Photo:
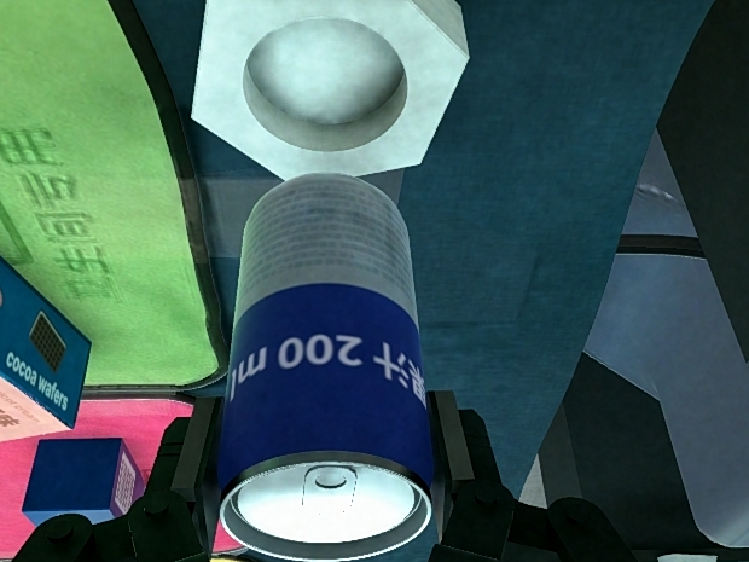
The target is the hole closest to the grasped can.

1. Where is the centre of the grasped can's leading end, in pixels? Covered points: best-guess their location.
[326, 226]

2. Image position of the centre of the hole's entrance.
[325, 89]

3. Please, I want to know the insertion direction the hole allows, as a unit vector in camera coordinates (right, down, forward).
[-0.03, -0.80, 0.60]

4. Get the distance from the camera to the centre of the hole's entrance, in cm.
26.0 cm

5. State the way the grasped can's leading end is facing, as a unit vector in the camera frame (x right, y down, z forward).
[-0.04, -0.73, 0.68]

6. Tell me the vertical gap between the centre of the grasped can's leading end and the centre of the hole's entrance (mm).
34.5 mm

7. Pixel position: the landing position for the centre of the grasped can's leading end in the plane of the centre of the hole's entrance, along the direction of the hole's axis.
[327, 155]

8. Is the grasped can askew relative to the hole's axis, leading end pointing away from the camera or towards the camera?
Away

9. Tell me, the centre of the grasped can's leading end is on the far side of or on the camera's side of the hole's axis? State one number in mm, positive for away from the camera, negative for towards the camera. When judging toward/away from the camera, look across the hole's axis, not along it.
29.1

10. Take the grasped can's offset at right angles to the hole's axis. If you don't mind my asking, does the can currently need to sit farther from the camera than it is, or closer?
closer
